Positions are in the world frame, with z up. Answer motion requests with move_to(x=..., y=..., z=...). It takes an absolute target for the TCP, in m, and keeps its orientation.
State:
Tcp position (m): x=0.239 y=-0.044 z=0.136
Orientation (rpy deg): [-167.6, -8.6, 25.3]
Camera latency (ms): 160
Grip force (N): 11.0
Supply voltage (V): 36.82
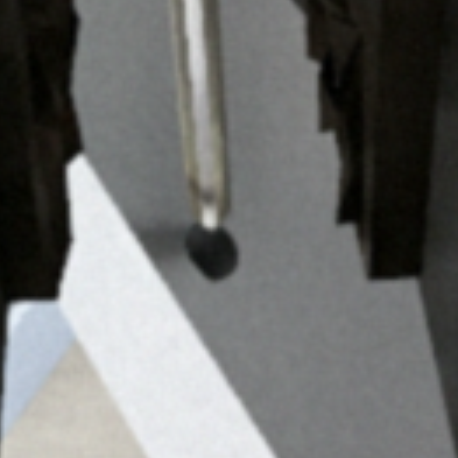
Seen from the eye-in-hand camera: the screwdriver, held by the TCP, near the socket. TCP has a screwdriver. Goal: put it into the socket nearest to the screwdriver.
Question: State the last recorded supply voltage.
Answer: 36.82 V
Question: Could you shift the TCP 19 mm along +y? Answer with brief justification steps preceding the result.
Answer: Now at x=0.239 y=-0.044 z=0.136
Move by x=0.000 y=0.019 z=0.000
x: 0.239 + 0.000 = 0.239
y: -0.044 + 0.019 = -0.025
z: 0.136 + 0.000 = 0.136
=> move_to(x=0.239, y=-0.025, z=0.136)
